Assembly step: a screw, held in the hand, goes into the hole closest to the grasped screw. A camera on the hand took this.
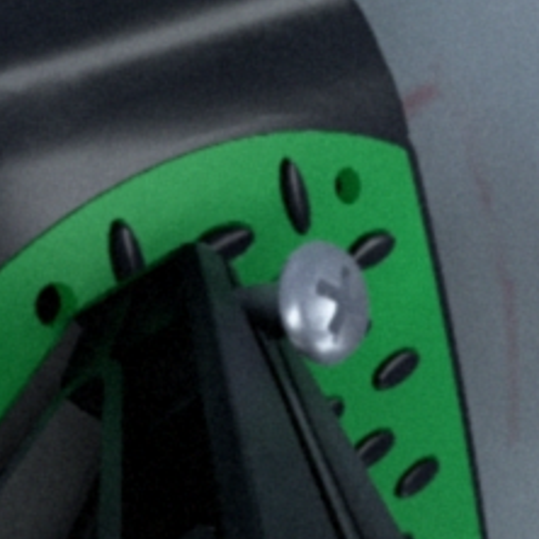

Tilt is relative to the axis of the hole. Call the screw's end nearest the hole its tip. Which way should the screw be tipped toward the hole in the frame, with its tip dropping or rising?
rising

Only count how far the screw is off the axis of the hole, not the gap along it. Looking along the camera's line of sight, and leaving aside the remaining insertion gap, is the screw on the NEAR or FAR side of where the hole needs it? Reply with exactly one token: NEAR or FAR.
FAR

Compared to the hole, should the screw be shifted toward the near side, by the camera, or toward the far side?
Toward the near side, 1 mm.

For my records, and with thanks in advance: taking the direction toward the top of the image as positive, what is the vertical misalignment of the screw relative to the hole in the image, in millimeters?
-2 mm

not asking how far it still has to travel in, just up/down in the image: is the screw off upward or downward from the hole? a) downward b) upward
a

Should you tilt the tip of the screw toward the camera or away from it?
away

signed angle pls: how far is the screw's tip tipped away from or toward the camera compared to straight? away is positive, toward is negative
-2°
